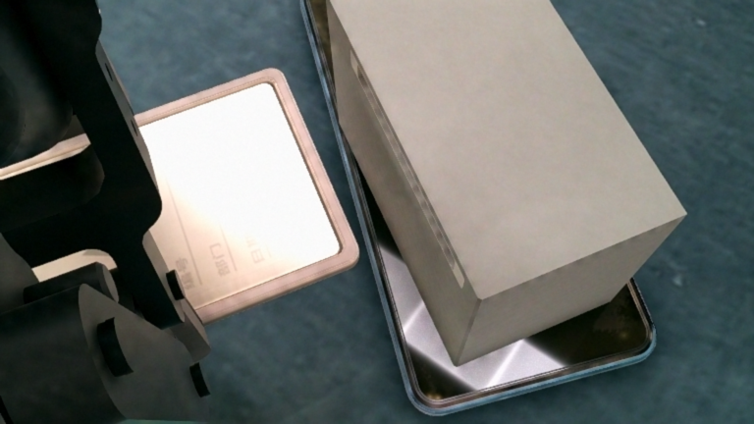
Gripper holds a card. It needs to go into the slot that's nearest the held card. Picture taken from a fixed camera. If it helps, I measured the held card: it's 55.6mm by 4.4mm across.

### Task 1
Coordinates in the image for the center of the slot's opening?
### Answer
(403, 162)

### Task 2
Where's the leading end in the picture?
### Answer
(319, 158)

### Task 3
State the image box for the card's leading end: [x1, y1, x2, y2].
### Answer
[280, 65, 362, 260]

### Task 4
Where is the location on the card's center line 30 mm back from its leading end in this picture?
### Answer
(197, 204)

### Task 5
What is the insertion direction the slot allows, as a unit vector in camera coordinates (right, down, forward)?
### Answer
[0.92, -0.36, 0.15]

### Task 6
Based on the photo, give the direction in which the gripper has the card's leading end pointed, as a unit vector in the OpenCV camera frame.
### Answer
[0.92, -0.36, 0.13]

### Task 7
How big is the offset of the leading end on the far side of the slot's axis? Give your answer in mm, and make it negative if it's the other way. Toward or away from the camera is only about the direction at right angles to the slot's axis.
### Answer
-0.4

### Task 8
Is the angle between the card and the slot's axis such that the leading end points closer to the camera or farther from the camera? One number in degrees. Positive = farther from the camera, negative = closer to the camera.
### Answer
-1

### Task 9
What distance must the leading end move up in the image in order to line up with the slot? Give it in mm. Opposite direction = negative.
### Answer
-7.8

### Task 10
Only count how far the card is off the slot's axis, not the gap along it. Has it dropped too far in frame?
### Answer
No

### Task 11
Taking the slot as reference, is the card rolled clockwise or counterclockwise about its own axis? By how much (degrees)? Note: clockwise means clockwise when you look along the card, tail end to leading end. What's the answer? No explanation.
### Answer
Counterclockwise, 1°
